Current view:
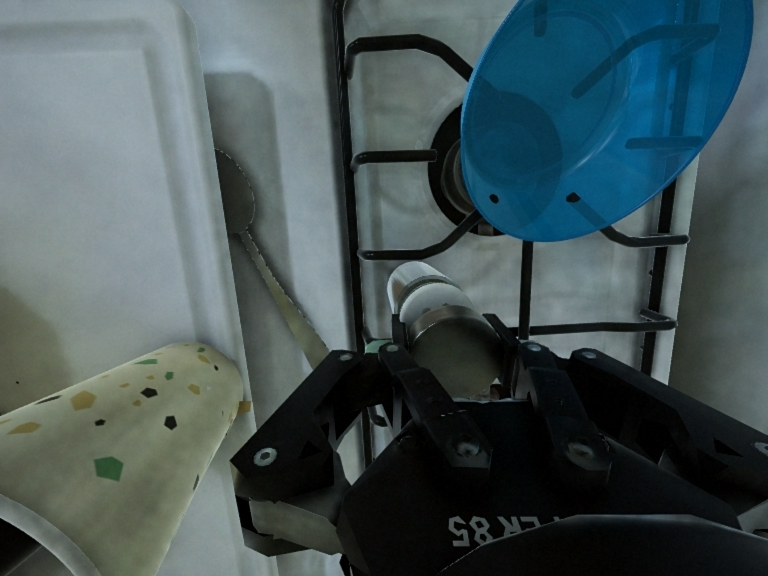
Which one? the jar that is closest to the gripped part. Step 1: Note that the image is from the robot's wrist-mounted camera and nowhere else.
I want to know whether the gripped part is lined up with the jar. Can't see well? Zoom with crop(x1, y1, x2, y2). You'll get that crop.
crop(360, 240, 530, 410)
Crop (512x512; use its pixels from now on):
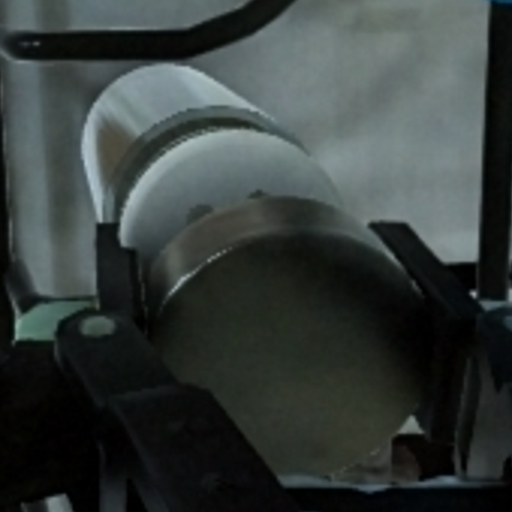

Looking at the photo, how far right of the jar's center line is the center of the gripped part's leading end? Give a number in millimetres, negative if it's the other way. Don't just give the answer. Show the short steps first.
Leading end at (269, 318), jar at (238, 250)
Gap along the axis ≈ 6.5 mm
Pushed straight on, it lands at (259, 304)
Its miss has a component of 23.6 px right
Scale that way ≈ 5.88 px/mm
Offset = 23.6 / 5.88 = 4.0 mm
Final answer: 4.0

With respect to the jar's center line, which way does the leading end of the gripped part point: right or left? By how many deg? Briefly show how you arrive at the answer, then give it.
Leading end at (269, 318)
10 mm back along its center line: (283, 351)
If it were straight, that would be at (285, 343)
The difference has a component of 1.6 px left
At about 6.5 px/mm, that's 1.6 / 6.5 = 0.2 mm
Its rear end leans asin(0.2 / 10) = 1° that way, so its leading end points right
Final answer: Right, 1 deg

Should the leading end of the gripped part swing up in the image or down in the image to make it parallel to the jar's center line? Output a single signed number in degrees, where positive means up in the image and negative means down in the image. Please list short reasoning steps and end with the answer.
Leading end at (269, 318)
10 mm back along its center line: (283, 351)
If it were straight, that would be at (285, 343)
The difference has a component of 7.7 px down in the image
At about 6.15 px/mm, that's 7.7 / 6.15 = 1.3 mm
Its rear end leans asin(1.3 / 10) = 7° that way, so its leading end points up in the image
Final answer: -7

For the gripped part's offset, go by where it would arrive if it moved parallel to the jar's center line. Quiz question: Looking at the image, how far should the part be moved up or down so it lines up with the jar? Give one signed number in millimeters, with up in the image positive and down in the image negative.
+9.5 mm

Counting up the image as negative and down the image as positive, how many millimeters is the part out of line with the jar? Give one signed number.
+9.5 mm
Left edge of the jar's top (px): (121, 251)
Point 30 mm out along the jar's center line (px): (285, 318)
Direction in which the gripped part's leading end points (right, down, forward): [-0.01, -0.32, 0.95]
